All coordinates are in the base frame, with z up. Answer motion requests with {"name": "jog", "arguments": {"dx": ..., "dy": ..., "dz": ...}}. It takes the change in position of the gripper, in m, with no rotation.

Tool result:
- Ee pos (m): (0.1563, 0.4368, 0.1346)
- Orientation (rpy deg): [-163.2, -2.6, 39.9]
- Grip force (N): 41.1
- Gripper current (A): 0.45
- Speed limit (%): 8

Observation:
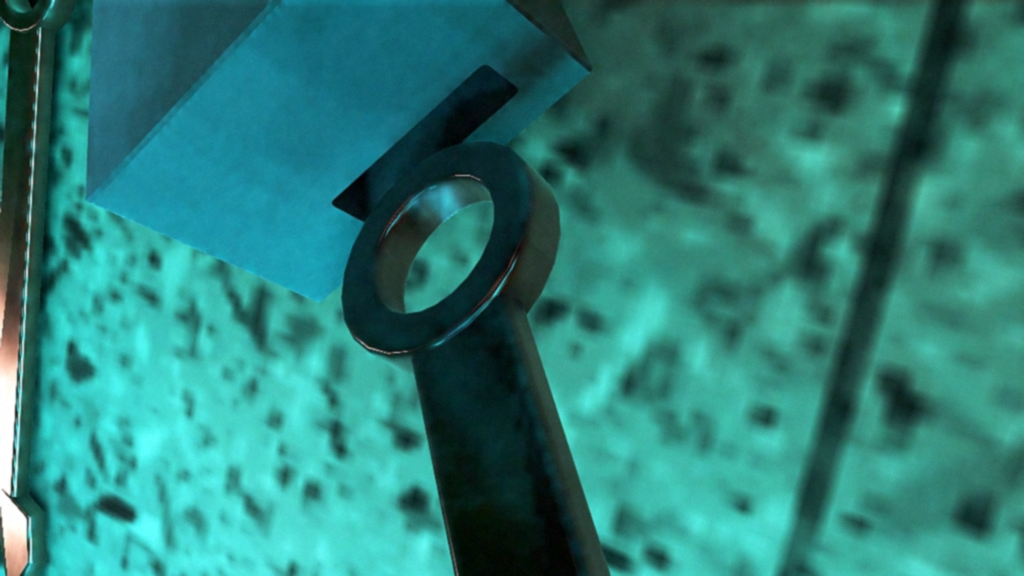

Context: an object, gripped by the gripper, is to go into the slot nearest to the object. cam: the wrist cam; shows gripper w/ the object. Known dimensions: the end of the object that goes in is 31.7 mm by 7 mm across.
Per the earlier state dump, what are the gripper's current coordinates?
(0.1563, 0.4368, 0.1346)
